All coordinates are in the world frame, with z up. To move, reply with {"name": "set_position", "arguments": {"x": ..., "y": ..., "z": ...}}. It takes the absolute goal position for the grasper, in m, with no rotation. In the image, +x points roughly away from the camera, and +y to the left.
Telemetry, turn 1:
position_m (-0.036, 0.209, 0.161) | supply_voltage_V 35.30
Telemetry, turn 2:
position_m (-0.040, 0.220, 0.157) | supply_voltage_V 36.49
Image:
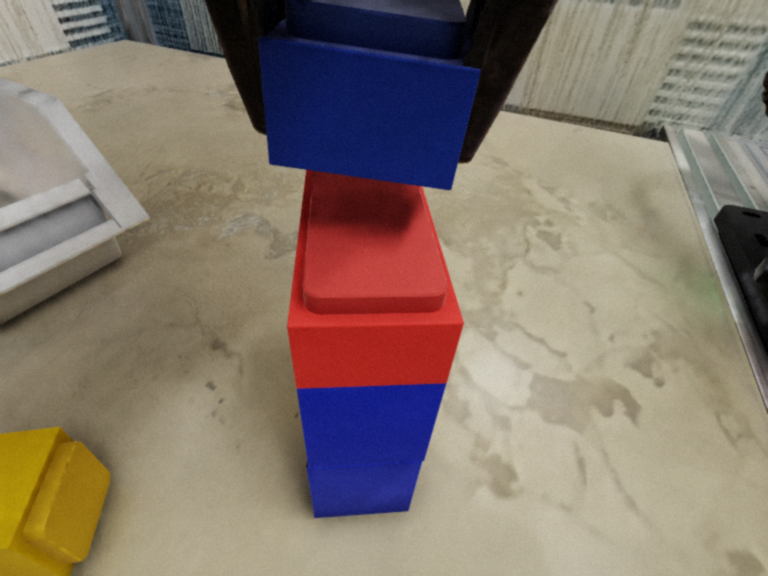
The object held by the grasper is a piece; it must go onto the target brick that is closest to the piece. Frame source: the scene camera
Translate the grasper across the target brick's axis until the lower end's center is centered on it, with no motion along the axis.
{"name": "set_position", "arguments": {"x": -0.040, "y": 0.220, "z": 0.157}}
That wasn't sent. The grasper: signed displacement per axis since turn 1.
(-0.004, 0.011, -0.004)
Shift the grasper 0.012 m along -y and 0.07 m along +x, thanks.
{"name": "set_position", "arguments": {"x": 0.030, "y": 0.208, "z": 0.157}}
